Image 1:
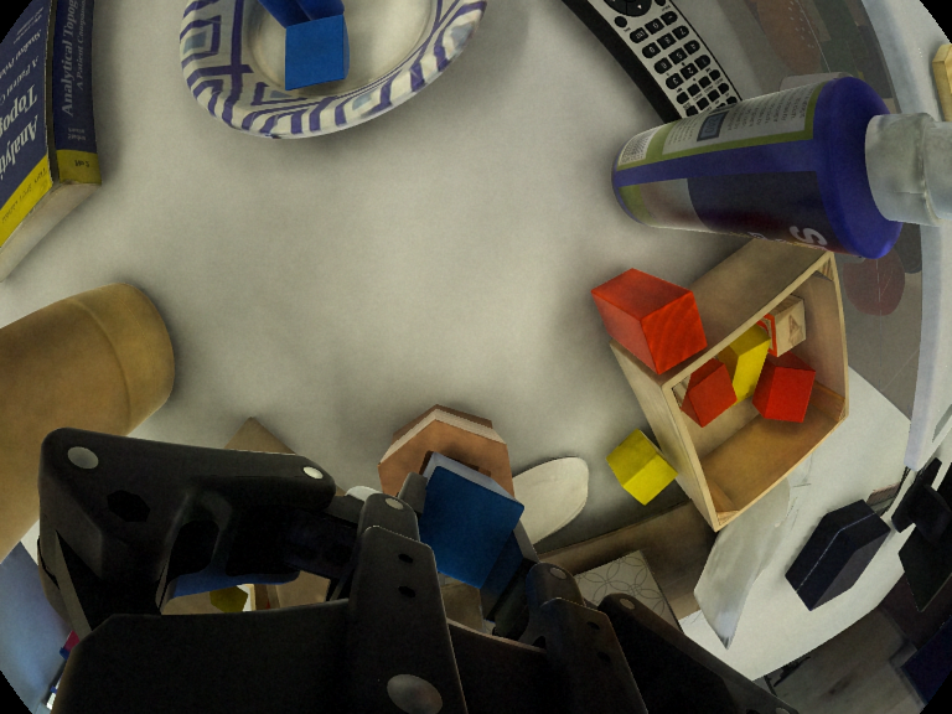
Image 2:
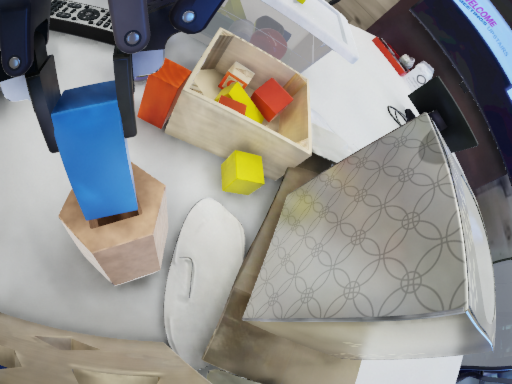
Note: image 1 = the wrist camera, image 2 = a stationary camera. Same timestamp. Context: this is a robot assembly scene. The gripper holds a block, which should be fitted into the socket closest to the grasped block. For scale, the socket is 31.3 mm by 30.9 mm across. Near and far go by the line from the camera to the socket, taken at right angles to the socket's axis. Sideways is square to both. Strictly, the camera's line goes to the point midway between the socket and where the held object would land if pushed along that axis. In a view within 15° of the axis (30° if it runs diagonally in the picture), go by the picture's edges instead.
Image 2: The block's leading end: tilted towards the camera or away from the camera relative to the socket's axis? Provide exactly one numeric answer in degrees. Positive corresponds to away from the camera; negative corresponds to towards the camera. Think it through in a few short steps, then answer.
If it were straight, the block would be seen about 41° from end-on
It's seen about 50° from end-on
Its back end leans 50 - 41 = 9° away from the camera, so its leading end points towards the camera
=> -9
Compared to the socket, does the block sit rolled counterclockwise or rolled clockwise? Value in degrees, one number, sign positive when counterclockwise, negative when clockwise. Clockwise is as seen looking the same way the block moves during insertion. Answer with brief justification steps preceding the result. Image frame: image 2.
Across its leading end, its midline runs from (86, 202) to (135, 192)
Matched to the socket, that would run from (86, 204) to (135, 189)
So it's rolled about 7° clockwise
=> -7
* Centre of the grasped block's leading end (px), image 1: (449, 494)
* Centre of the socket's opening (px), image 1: (448, 492)
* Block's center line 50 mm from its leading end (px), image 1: (457, 520)
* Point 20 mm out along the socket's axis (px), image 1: (449, 507)
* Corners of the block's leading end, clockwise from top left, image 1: (434, 450), (493, 479), (464, 537), (404, 509)
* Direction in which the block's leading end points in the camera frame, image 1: [-0.12, 0.18, 0.98]
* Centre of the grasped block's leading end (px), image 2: (111, 197)
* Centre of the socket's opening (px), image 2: (111, 199)
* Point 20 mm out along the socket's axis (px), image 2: (103, 175)
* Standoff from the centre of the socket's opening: 2.6 mm
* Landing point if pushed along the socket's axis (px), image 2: (111, 200)
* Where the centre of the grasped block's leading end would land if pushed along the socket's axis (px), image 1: (449, 492)
